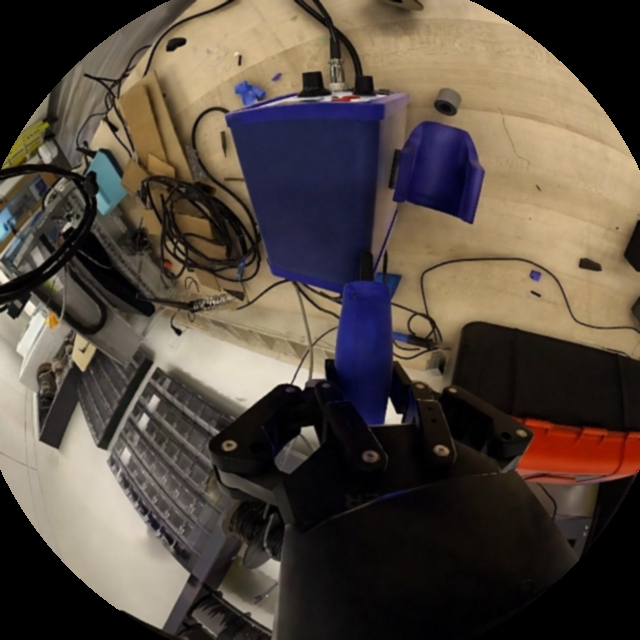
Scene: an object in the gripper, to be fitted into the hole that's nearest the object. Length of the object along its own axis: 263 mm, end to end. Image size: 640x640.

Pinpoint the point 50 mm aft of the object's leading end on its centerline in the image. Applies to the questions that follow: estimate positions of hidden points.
(365, 326)
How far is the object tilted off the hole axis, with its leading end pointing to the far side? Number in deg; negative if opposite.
20
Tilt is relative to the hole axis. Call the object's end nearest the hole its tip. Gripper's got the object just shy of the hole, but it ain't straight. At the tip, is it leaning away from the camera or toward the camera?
Away
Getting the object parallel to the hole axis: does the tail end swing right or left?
Left
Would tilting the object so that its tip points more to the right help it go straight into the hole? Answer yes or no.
yes
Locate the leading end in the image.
(367, 252)
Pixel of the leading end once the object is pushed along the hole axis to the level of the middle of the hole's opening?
(434, 107)
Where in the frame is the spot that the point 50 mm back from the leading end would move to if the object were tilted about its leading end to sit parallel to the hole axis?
(335, 316)
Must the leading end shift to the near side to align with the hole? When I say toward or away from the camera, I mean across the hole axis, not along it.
Yes
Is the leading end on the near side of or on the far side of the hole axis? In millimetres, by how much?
Far side, 5.6 mm
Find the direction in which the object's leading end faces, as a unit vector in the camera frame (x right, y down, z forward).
[0.06, -0.99, 0.08]
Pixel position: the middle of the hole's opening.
(445, 108)
